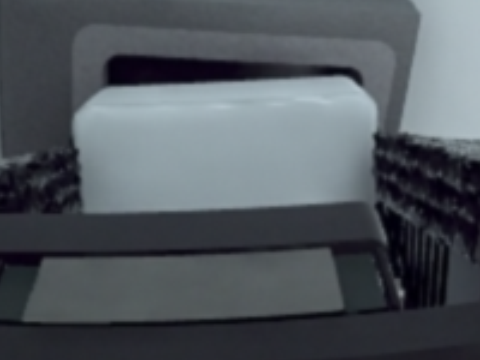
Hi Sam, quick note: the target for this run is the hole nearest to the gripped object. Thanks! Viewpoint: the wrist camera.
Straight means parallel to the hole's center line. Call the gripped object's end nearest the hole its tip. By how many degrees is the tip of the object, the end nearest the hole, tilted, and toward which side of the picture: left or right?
2° to the right
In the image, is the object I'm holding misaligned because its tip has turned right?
Yes
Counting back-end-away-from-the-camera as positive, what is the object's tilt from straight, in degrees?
-19 degrees
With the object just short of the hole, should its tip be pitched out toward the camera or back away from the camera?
Out toward the camera
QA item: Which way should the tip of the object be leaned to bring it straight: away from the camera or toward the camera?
The tip should be leaned 19° toward the camera.
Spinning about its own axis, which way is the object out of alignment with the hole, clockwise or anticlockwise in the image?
It's out anticlockwise.
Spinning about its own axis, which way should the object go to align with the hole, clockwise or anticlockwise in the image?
It should go clockwise.
